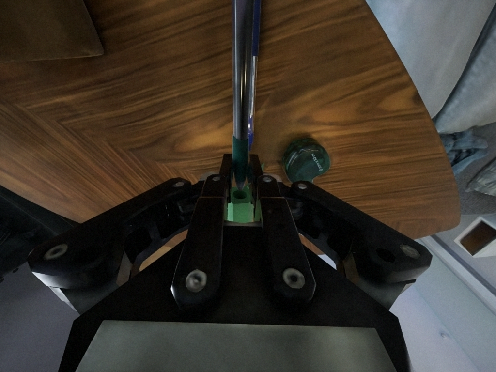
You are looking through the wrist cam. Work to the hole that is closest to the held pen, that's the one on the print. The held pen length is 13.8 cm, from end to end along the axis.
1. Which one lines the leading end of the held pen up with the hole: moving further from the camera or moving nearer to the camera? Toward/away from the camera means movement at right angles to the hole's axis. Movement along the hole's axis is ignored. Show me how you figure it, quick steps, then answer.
Leading end at (239, 189), hole at (239, 194)
Gap along the axis ≈ 9.8 mm
Pushed straight in, it lands at (239, 198)
Its miss has a component of 3.4 px nearer to the camera
Scale that way ≈ 0.74 px/mm
Offset = 3.4 / 0.74 = 4.6 mm
Answer: further
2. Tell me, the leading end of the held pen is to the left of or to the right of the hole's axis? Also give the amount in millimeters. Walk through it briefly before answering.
Leading end at (239, 189), hole at (239, 194)
Gap along the axis ≈ 9.8 mm
Pushed straight in, it lands at (239, 198)
Its miss has a component of 0.1 px to the right
Scale that way ≈ 1.09 px/mm
Offset = 0.1 / 1.09 = 0.1 mm
Answer: 0.1 mm right
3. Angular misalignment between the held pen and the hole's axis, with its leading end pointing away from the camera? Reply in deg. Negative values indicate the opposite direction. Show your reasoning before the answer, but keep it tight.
If it were straight, the held pen would be seen about 50° from end-on
It's seen about 43° from end-on
Its rear end leans 50 - 43 = 7° nearer to the camera, so its leading end points further from the camera
Answer: +7
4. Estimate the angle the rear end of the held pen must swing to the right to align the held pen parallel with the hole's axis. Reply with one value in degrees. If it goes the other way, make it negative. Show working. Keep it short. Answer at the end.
Leading end at (239, 189)
50 mm back along its center line: (241, 138)
If it were straight, that would be at (240, 134)
The difference has a component of 1.0 px to the right
At about 1.49 px/mm, that's 1.0 / 1.49 = 0.7 mm
Its rear end leans asin(0.7 / 50) = 1° that way, so its leading end points to the left
Answer: -1
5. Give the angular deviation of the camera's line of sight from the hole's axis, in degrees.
48
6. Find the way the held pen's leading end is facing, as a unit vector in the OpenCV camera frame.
[-0.05, 0.69, 0.72]
